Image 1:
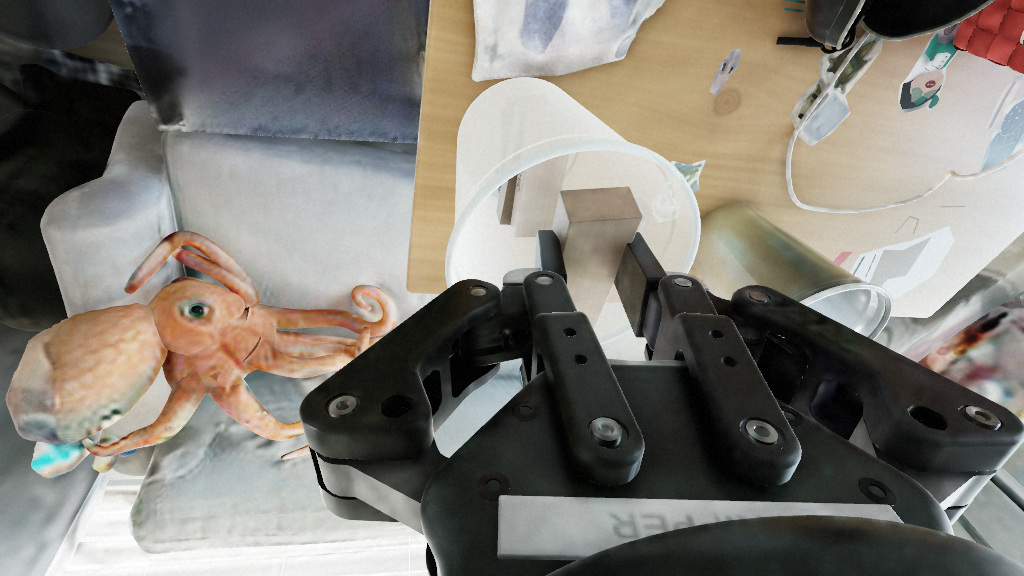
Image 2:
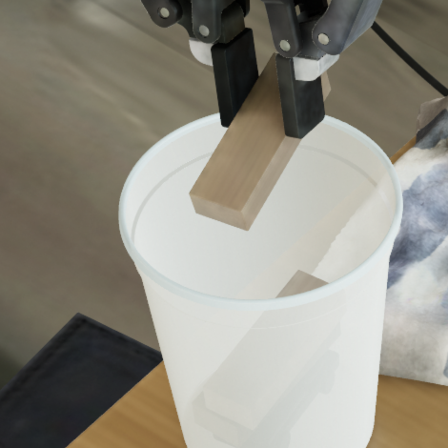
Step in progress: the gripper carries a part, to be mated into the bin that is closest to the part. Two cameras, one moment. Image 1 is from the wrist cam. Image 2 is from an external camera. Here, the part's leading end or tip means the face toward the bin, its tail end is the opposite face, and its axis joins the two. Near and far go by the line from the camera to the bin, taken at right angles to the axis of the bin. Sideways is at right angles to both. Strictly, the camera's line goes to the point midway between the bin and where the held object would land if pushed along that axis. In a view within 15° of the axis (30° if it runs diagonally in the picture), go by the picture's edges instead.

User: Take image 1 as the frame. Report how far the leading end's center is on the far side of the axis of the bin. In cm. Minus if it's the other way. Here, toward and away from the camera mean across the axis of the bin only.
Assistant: -1.68
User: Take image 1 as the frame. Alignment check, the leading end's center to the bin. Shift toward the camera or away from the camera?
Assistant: Away
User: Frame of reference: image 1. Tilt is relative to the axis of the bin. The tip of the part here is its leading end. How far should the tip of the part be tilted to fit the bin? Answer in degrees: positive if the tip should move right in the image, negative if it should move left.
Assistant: -6.0°
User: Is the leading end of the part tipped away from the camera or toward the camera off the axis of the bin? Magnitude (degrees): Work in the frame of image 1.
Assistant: Toward, 12.6 degrees
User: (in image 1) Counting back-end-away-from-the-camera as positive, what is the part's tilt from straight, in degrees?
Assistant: 12.6 degrees
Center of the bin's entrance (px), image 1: (576,268)
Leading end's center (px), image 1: (574,258)
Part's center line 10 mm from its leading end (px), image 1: (580,277)
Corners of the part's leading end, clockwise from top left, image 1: (559,189), (629,185), (585,305), (534,310)
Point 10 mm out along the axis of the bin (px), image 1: (582,282)
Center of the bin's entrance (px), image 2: (260,201)
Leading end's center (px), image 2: (264,150)
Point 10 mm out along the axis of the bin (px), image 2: (258,183)
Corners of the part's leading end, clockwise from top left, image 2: (279,72), (331,89), (248,232), (195,213)
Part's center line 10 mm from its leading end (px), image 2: (260,136)
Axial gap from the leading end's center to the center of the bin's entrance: 1.24 cm
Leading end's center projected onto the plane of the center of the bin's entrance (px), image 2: (266,173)
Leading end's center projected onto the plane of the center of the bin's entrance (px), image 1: (566,240)
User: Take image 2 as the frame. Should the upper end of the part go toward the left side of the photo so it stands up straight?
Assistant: No
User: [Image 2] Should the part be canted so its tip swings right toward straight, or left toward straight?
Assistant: Left
